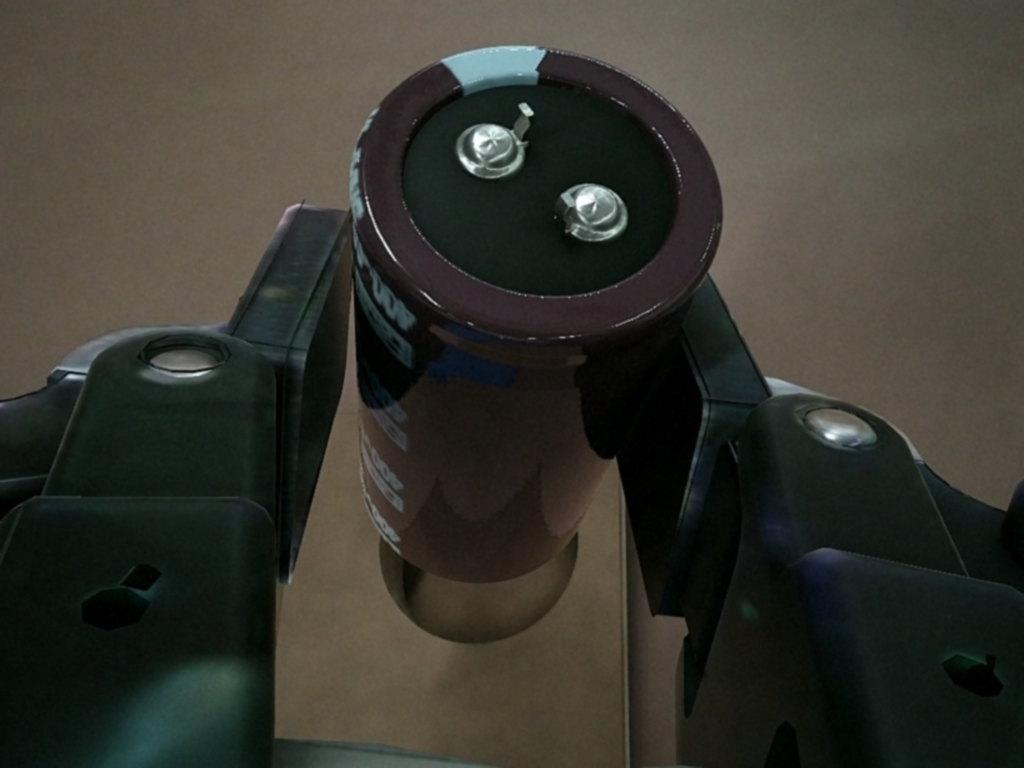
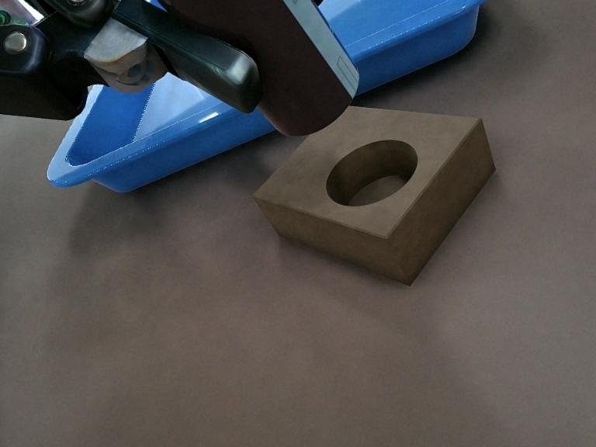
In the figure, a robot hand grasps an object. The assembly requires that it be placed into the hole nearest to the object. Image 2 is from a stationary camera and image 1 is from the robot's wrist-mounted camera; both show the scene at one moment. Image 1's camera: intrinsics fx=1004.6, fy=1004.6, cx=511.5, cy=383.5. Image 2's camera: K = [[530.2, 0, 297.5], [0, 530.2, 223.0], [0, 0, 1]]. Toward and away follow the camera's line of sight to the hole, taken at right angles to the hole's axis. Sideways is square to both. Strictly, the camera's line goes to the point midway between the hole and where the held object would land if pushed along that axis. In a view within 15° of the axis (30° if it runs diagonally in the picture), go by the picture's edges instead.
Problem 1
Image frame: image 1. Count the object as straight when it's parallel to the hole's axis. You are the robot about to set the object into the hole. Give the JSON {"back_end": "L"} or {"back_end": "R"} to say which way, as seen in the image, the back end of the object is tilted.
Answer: {"back_end": "R"}
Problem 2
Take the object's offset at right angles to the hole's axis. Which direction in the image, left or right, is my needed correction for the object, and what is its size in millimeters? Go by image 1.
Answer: Left, 4 mm
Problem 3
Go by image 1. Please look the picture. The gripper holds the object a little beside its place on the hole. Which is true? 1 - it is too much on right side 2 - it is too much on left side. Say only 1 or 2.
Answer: 1
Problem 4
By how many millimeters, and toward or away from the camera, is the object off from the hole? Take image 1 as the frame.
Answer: 4 mm toward the camera.
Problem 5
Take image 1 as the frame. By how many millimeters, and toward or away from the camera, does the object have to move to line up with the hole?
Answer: 4 mm away from the camera.
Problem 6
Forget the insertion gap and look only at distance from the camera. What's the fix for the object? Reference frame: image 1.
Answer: Move it away from the camera.
